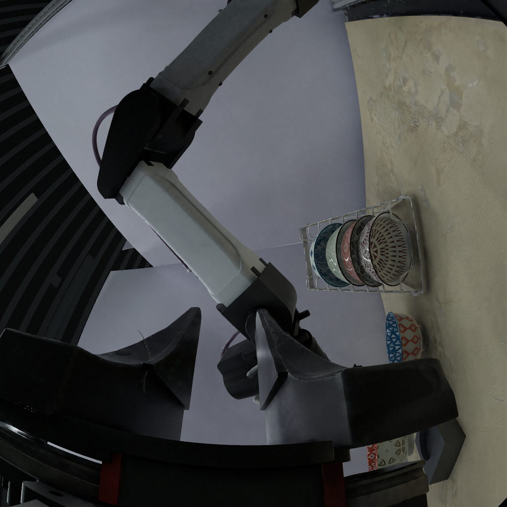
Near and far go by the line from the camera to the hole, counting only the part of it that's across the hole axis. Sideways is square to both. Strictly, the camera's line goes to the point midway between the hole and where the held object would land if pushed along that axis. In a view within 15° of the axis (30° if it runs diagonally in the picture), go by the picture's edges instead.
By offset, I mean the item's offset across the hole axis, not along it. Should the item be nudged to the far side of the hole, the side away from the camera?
Yes

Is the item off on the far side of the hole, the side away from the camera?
No

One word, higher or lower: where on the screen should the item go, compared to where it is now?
lower
